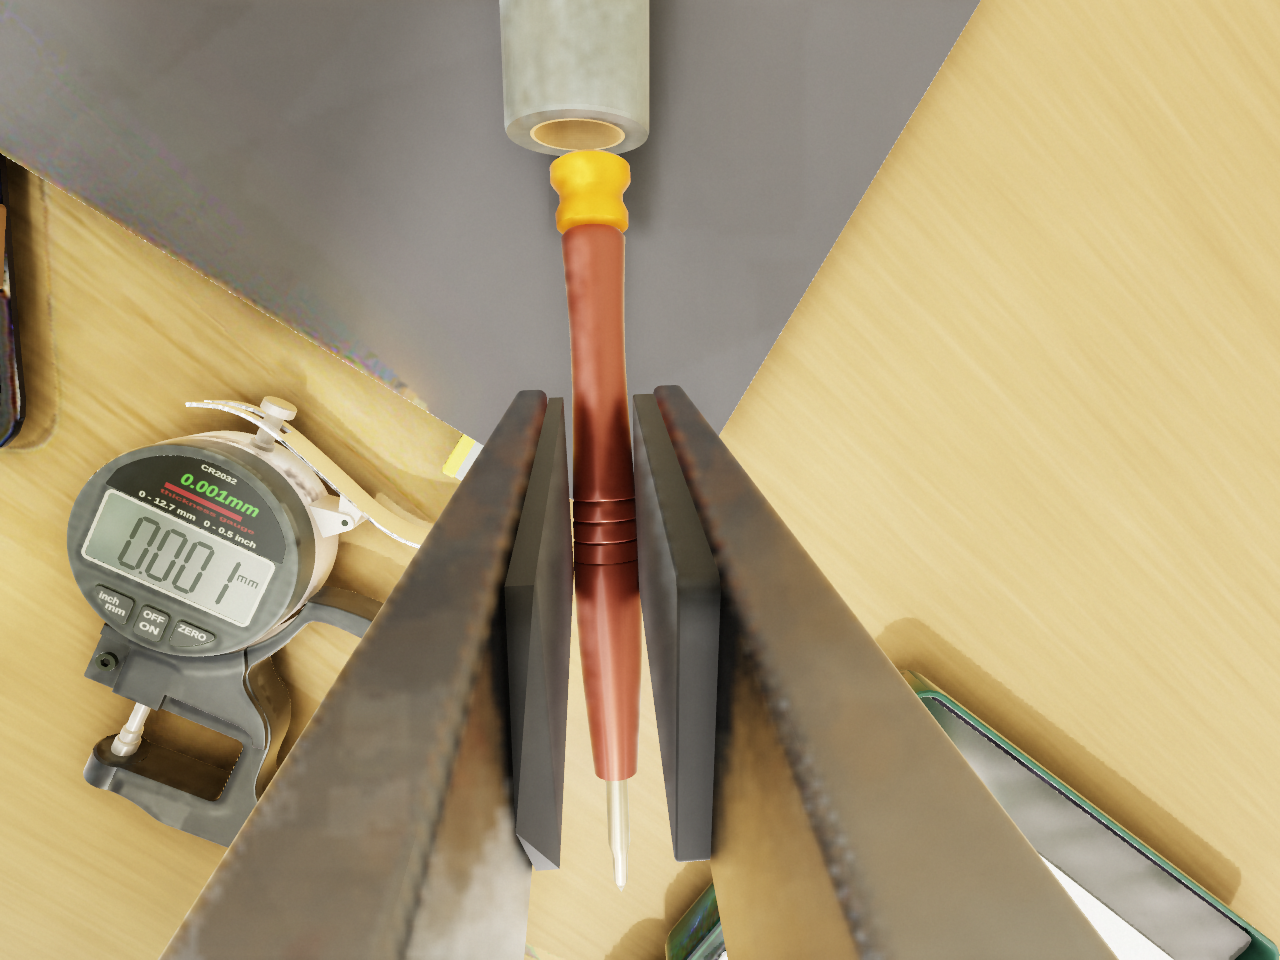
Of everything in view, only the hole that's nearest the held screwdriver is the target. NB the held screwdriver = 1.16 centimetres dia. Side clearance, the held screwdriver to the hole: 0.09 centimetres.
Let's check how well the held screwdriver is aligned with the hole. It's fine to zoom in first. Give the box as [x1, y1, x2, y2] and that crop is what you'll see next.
[380, 0, 900, 520]
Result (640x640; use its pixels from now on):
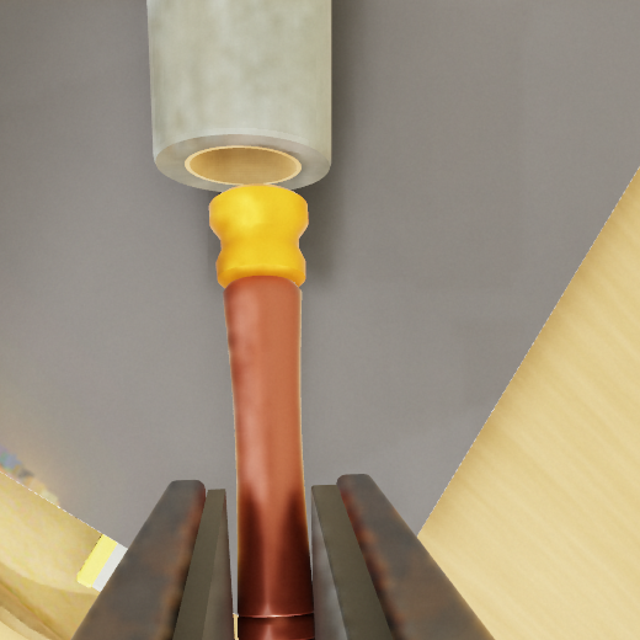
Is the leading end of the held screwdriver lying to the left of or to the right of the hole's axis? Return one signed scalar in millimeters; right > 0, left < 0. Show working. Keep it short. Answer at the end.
Leading end at (258, 203), hole at (243, 167)
Gap along the axis ≈ 6.4 mm
Pushed straight in, it lands at (257, 143)
Its miss has a component of 14.2 px right
Scale that way ≈ 8.28 px/mm
Offset = 14.2 / 8.28 = 1.7 mm
Answer: 1.7
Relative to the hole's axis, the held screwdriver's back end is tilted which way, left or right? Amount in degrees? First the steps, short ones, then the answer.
Leading end at (258, 203)
50 mm back along its center line: (276, 625)
If it were straight, that would be at (265, 617)
The difference has a component of 10.0 px right
At about 7.97 px/mm, that's 10.0 / 7.97 = 1.3 mm
Its back end leans asin(1.3 / 50) = 1° that way, so its leading end points left
Answer: right, 1 degree
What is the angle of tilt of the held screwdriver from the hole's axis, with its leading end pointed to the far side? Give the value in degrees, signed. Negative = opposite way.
8
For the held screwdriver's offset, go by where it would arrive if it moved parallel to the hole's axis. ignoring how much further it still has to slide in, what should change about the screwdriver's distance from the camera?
make it farther
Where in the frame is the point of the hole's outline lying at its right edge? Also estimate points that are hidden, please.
(296, 168)
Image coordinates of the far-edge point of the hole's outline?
(244, 184)
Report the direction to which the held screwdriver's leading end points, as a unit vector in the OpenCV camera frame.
[-0.04, -1.00, -0.06]
